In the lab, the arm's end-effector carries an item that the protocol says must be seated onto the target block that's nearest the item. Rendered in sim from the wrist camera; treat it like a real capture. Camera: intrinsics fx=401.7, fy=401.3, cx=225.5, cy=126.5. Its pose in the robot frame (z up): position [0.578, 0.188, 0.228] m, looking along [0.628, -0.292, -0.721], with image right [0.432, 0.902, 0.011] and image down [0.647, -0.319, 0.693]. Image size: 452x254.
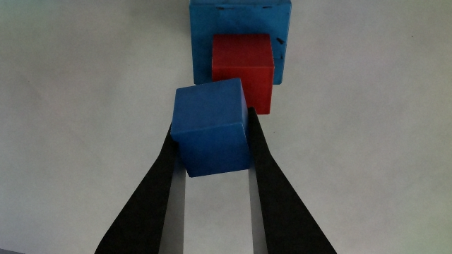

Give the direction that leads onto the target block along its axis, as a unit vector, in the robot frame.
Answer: [0.00, 0.00, -1.00]
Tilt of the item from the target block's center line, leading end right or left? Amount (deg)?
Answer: 0°
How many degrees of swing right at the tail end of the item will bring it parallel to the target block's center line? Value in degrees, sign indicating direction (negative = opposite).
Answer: 0
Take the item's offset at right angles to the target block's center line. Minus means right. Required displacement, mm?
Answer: -13 mm
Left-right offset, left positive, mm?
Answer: 13 mm
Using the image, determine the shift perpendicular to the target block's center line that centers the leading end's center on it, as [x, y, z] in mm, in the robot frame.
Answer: [4.3, 12.5, 0.0]
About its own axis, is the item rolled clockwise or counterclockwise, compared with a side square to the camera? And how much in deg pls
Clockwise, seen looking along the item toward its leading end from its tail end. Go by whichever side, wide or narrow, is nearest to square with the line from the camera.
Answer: counterclockwise, 14°
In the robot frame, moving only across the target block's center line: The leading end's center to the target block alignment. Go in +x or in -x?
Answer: +x
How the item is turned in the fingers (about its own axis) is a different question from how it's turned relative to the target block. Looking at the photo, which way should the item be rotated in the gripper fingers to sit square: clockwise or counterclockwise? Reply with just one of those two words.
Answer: clockwise
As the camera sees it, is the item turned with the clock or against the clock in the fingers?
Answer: against
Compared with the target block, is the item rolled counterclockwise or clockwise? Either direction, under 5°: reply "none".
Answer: counterclockwise
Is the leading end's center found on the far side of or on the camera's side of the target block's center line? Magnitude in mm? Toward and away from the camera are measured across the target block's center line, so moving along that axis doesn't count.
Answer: far side, 1 mm
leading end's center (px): (214, 106)
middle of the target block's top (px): (242, 92)
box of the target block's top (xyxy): [211, 66, 275, 115]
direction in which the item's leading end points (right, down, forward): [-0.01, -0.70, 0.72]
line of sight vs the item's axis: 41°
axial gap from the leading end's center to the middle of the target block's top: 8 mm
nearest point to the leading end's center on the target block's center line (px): (243, 103)
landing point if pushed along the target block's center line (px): (215, 95)
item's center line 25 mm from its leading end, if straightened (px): (214, 145)
